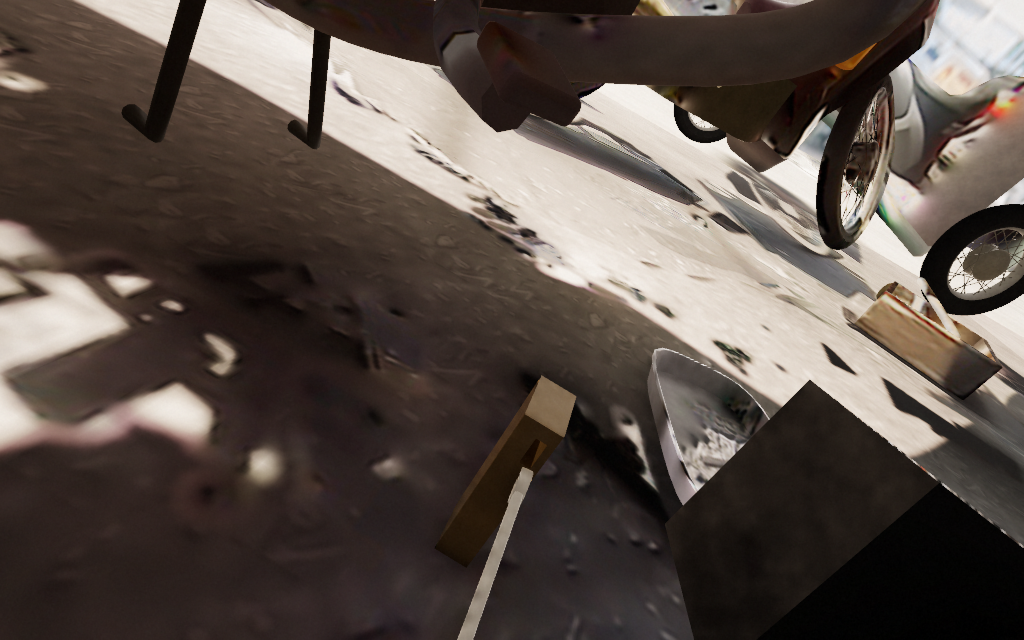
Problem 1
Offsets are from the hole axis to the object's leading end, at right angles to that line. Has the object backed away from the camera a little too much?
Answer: Yes

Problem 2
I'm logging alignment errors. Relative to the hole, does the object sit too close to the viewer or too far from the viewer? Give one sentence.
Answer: It sits too far from the viewer.

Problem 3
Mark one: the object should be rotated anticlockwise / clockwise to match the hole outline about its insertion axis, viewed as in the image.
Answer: clockwise

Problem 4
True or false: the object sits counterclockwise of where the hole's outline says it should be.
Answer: True.
